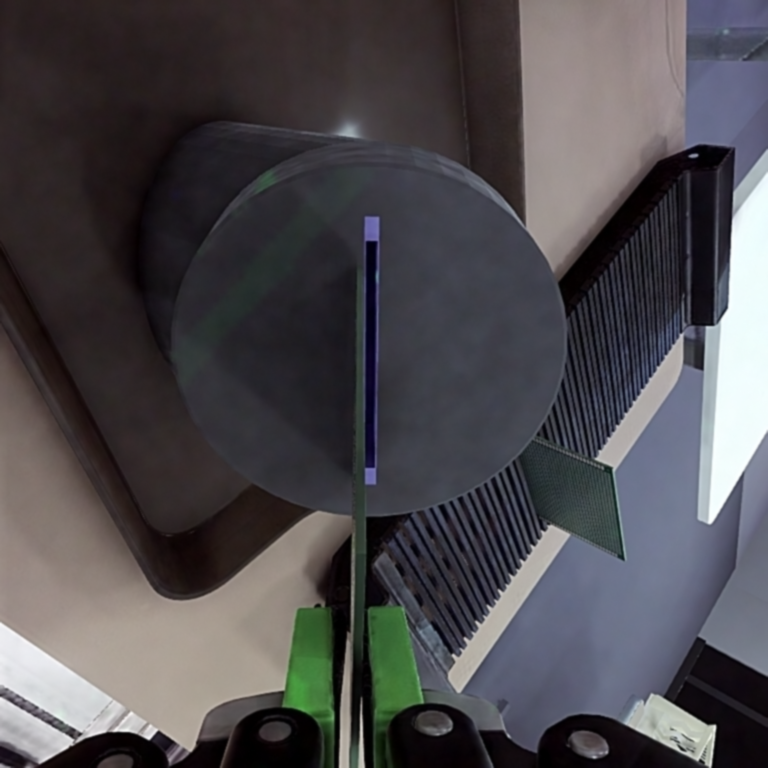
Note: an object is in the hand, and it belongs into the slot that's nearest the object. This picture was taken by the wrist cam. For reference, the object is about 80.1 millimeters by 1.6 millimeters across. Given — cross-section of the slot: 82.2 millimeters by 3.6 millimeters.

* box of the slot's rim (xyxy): [364, 240, 377, 468]
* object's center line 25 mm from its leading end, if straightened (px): [356, 423]
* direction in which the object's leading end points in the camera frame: [-0.03, -0.50, 0.87]
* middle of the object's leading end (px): [356, 381]
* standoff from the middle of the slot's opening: 0.16 cm
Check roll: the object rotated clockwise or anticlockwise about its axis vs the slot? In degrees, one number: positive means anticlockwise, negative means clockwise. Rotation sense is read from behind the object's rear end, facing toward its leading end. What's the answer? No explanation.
-1.3
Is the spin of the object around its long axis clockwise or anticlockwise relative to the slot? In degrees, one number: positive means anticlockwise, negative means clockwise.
-1.3
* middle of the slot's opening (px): [370, 364]
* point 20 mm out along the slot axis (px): [371, 395]
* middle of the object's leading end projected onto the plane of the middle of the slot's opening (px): [356, 379]
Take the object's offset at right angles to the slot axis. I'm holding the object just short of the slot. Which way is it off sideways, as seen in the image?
Left.
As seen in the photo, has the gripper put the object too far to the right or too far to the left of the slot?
It has put it too far to the left.
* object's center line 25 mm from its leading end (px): [356, 424]
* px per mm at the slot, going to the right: 3.1
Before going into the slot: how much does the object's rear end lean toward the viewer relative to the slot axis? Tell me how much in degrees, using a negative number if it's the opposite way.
-0.7
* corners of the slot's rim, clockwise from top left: [365, 240], [377, 240], [375, 468], [364, 468]
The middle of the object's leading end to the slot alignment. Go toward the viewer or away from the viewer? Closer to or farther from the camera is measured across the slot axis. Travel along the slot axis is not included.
toward
